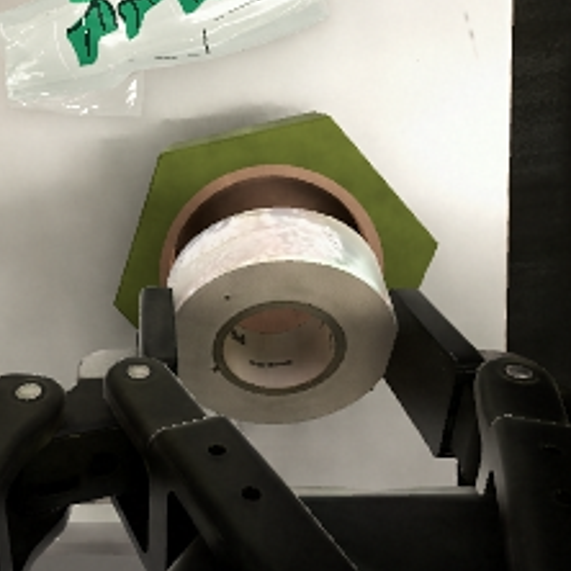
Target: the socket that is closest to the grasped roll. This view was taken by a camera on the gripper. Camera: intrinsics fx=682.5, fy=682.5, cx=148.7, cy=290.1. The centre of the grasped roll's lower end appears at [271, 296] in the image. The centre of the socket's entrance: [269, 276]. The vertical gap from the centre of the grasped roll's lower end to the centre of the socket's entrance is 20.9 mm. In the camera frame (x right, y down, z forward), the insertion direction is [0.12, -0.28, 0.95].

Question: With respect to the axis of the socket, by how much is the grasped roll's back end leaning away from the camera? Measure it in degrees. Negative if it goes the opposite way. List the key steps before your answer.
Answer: Leading end at [271, 296]
20 mm back along its center line: [278, 351]
If it were straight, that would be at [276, 321]
The difference has a component of 32.3 px away from the camera
At about 4.06 px/mm, that's 32.3 / 4.06 = 8.0 mm
Its back end leans asin(8.0 / 20) = 24° that way, so its leading end points toward the camera
Final answer: 24
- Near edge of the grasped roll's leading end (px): [254, 208]
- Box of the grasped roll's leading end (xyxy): [166, 206, 380, 369]
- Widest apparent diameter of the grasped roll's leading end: 216 px
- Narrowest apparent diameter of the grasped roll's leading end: 162 px
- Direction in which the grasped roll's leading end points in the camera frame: [0.06, -0.64, 0.77]
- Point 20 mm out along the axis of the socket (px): [273, 296]
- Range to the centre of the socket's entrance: 19.9 cm
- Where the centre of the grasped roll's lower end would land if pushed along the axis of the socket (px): [268, 275]
